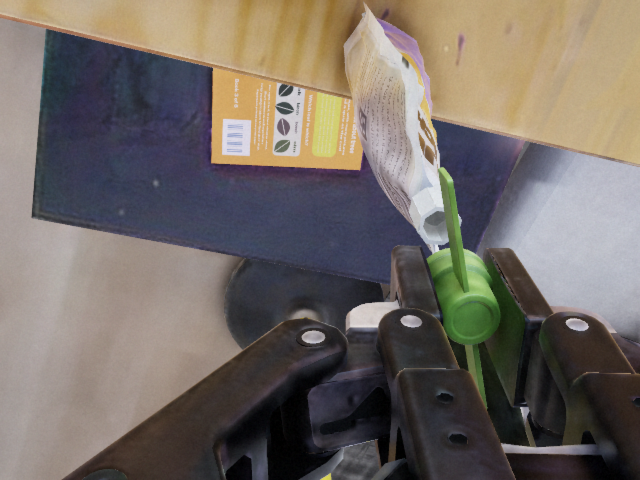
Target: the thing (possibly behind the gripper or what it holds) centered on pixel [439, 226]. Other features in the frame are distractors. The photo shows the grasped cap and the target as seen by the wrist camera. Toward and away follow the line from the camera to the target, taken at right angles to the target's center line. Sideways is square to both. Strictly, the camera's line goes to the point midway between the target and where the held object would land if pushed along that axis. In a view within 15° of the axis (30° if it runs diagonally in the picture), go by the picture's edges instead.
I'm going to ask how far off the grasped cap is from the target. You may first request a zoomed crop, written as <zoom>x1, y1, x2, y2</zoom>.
<zoom>300, 140, 540, 380</zoom>
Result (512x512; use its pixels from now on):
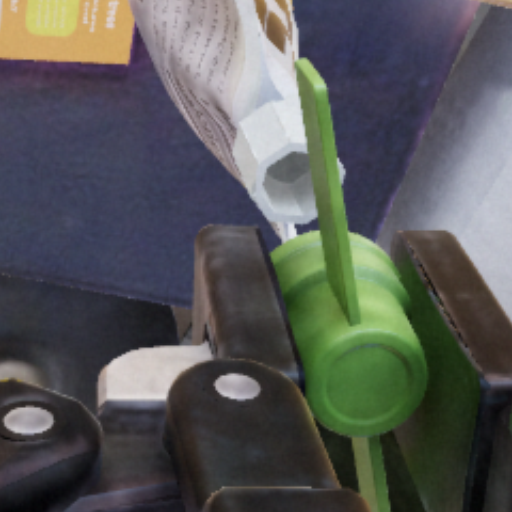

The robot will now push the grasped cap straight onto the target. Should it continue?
Not yet. Swing the grasped cap's tail end 3° left and 7° away from the camera, pivoting on its leading end. Move the grasped cap 3.2 mm right. Then guide it straight on.

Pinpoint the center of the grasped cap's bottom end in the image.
(321, 300)

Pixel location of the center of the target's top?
(297, 184)

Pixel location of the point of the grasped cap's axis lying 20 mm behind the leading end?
(369, 386)

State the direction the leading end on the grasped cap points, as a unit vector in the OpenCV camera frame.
[-0.07, -0.39, 0.92]

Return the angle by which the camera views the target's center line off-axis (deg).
32°

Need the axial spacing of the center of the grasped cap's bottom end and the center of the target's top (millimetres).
25.2 mm

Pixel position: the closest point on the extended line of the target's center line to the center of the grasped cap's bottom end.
(347, 289)

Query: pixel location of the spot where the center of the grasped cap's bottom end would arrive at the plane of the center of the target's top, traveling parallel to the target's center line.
(274, 193)

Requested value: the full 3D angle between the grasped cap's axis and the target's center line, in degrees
7°
